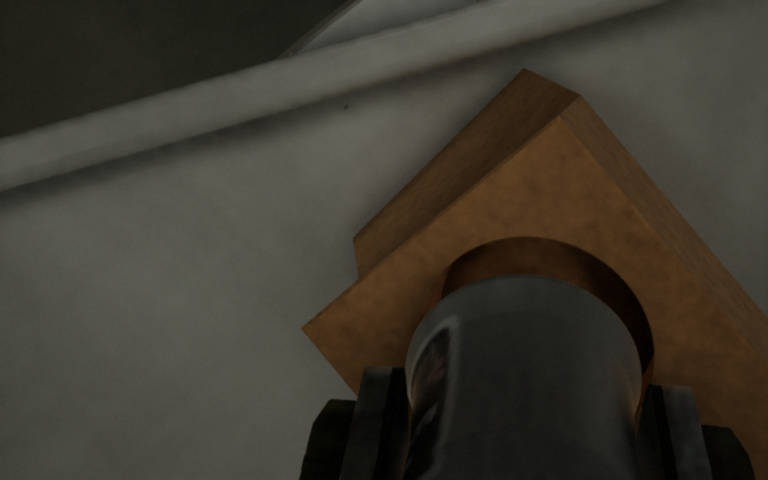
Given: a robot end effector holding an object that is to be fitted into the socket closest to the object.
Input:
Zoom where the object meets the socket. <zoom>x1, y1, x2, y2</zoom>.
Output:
<zoom>320, 80, 720, 480</zoom>
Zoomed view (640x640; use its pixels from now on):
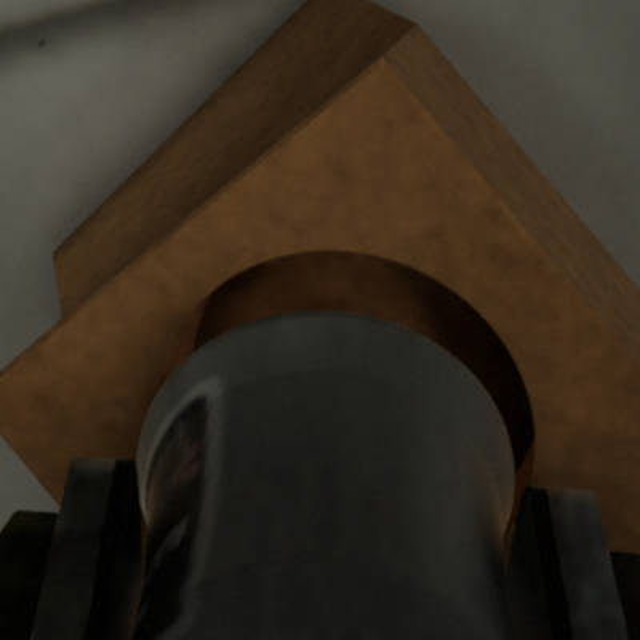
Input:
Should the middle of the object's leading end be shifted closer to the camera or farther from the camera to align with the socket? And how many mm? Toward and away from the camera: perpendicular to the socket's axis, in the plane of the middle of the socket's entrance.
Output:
2 mm closer
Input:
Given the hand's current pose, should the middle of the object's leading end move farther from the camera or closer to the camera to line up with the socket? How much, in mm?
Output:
2 mm closer
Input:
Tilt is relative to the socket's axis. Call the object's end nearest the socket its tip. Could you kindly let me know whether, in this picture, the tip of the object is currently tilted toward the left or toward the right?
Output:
The tip is tilted toward the left.
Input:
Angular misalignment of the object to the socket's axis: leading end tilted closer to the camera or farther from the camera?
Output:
closer
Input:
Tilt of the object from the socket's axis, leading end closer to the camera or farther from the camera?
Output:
closer
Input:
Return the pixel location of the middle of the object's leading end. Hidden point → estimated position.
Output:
(321, 471)
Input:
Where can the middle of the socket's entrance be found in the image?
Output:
(337, 433)
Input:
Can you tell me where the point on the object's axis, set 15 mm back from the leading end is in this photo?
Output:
(321, 547)
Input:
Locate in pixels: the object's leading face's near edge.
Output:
(395, 319)
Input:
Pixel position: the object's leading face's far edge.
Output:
(255, 607)
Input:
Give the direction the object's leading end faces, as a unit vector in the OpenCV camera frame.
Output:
[0.14, -0.41, 0.90]
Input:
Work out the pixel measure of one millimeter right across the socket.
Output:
8.3
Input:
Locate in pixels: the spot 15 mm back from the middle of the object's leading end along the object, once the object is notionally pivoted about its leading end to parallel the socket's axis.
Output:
(297, 526)
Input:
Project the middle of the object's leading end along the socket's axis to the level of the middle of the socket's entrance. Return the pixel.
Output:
(331, 449)
